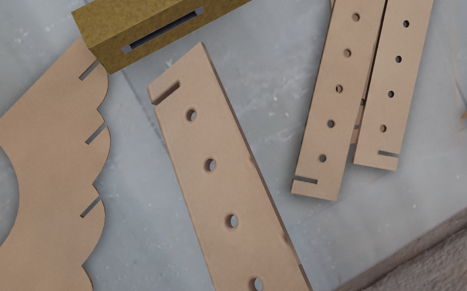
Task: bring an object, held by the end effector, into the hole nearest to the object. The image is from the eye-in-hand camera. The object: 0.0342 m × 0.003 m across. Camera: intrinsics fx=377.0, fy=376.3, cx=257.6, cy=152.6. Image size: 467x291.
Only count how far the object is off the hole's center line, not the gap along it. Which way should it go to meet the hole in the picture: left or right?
Right
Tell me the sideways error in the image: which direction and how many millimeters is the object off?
Left, 4.3 mm
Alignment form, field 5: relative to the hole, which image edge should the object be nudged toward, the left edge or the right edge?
Right edge
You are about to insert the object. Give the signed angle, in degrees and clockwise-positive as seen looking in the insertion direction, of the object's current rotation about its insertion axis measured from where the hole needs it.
-25.6°
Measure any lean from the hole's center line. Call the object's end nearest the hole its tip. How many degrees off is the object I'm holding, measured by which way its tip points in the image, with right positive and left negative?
7.4°
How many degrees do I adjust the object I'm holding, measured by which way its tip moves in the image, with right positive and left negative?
-7.4°
